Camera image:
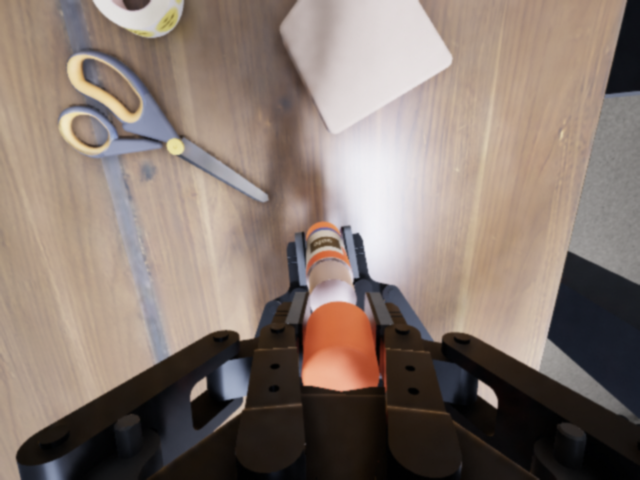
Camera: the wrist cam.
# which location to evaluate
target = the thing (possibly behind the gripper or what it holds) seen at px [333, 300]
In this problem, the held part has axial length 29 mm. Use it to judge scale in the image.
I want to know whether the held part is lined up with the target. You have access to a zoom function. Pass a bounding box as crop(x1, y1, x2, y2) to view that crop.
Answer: crop(270, 260, 460, 450)
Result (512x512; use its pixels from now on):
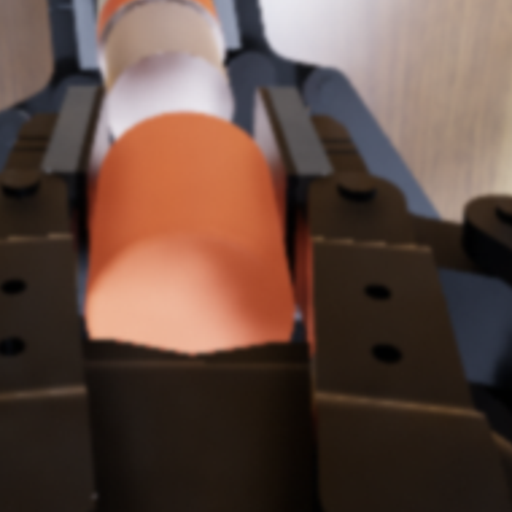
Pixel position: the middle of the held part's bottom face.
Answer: (184, 187)
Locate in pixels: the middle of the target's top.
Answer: (170, 109)
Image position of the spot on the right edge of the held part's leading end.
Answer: (270, 177)
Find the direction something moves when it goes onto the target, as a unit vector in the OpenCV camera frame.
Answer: [-0.04, -0.33, 0.94]
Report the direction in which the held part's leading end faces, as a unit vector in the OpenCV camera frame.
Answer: [0.03, -0.32, 0.95]
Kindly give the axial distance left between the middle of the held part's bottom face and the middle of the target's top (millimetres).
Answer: 27.8 mm
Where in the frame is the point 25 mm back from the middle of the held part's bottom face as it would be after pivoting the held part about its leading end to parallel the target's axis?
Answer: (202, 301)
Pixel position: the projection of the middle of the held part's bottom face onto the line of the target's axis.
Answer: (184, 199)
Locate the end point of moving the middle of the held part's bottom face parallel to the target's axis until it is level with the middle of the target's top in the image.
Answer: (170, 99)
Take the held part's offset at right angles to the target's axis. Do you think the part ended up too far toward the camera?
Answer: Yes
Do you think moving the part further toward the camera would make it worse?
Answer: Yes
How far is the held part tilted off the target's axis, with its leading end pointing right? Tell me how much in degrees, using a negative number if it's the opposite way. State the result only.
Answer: 4
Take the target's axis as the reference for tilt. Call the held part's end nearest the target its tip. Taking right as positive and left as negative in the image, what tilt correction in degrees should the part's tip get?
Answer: -4°
